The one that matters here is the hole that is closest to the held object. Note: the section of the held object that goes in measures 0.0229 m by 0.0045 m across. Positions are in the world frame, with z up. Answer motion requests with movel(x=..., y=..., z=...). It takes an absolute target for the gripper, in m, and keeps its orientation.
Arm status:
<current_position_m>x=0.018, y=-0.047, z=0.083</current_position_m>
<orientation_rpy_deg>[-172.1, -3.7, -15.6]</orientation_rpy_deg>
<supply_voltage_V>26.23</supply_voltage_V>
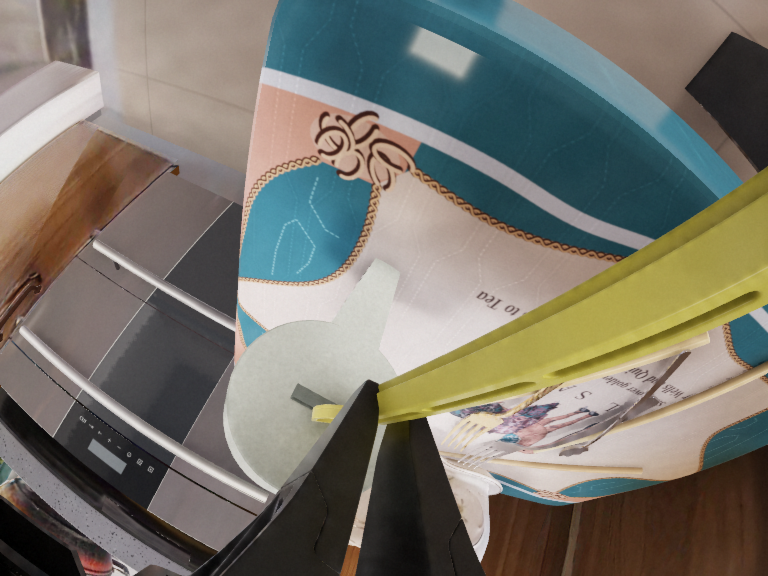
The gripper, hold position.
movel(x=0.018, y=-0.047, z=0.083)
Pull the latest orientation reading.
[-172.1, -3.7, -15.6]
